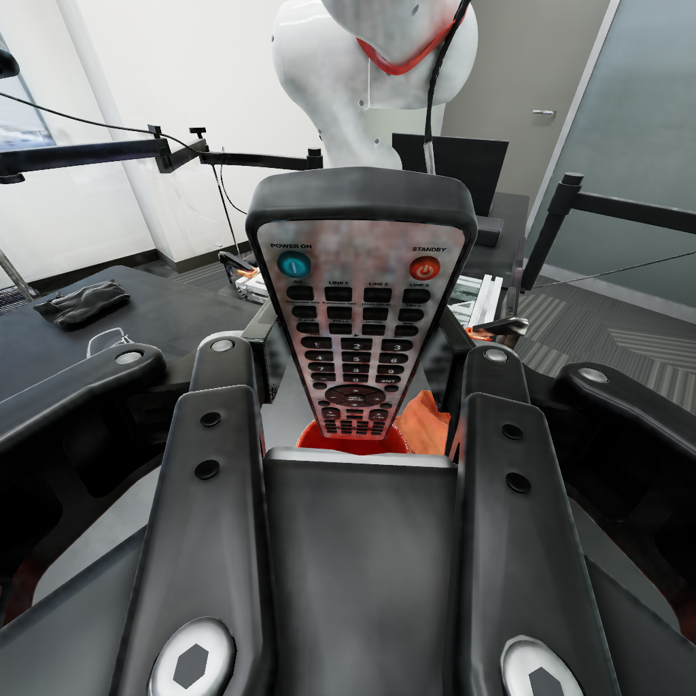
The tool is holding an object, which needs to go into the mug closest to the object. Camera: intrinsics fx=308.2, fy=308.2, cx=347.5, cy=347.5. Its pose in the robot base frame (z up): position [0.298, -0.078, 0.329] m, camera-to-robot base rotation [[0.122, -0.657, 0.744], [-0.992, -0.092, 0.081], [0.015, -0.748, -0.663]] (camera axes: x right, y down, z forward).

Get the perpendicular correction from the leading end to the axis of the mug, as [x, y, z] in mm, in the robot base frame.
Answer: [-17.9, -1.1, 0.0]
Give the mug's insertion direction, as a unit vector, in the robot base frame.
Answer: [0.00, 0.00, -1.00]
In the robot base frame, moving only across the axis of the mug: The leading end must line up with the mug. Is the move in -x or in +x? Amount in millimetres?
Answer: -x, 17.9 mm
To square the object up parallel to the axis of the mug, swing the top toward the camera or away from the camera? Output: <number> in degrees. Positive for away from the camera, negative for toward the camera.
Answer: 20
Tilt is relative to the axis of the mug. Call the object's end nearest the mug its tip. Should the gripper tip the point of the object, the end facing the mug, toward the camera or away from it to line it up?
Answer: Toward the camera
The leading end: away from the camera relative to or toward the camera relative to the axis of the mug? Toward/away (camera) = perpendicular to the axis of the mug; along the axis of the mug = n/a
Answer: away
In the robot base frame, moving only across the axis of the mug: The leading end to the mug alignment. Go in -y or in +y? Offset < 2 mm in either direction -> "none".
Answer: none
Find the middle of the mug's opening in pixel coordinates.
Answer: (352, 453)
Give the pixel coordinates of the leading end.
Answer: (354, 428)
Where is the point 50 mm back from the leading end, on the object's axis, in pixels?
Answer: (354, 408)
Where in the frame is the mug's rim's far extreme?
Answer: (354, 409)
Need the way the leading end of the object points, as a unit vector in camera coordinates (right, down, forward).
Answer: [0.01, 0.48, 0.88]
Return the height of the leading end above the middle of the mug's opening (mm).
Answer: 7.5 mm
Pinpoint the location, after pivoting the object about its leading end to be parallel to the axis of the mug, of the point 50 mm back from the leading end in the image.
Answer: (356, 386)
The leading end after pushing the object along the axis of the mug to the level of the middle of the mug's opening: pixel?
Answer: (353, 433)
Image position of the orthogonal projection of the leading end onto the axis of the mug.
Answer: (352, 448)
